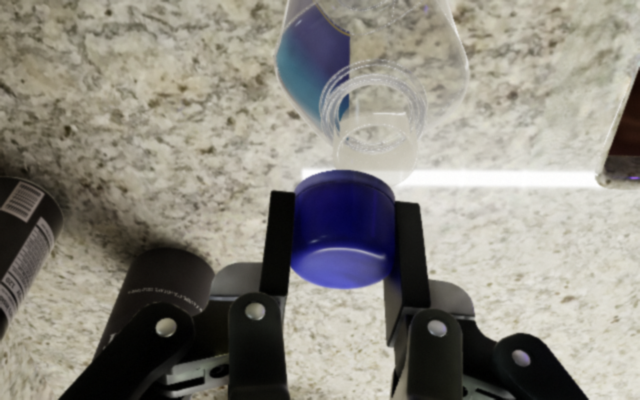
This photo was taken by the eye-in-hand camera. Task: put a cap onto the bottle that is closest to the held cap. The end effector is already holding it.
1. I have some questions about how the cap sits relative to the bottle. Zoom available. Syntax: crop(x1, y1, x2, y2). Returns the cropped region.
crop(220, 50, 450, 280)
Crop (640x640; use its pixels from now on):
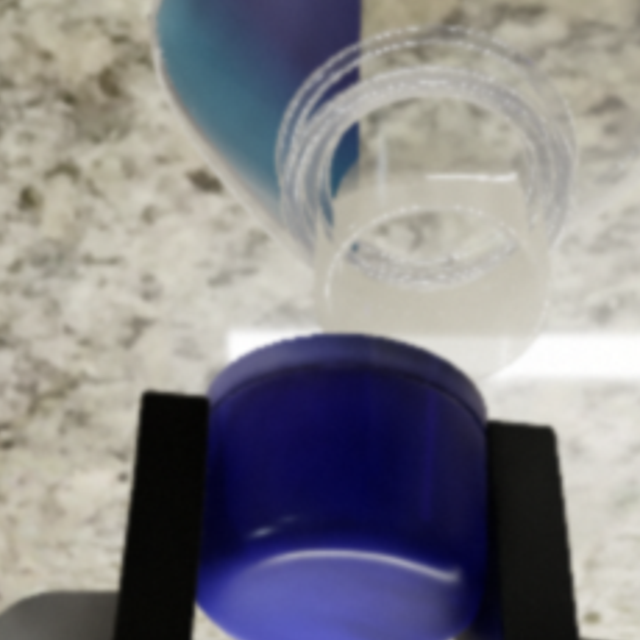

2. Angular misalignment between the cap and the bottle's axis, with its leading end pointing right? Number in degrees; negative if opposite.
+1
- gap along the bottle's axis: 6.4 mm
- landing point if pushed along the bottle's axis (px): (344, 381)
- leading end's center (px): (344, 418)
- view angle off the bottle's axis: 36 degrees

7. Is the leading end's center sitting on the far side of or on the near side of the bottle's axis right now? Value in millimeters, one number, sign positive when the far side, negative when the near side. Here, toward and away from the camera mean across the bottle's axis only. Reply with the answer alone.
+11.2
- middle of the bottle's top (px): (432, 297)
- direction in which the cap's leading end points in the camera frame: [0.05, -0.82, 0.57]

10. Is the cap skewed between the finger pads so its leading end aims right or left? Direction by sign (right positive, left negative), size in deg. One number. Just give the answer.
0

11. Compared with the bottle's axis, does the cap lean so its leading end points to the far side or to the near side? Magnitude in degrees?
near side, 15 degrees
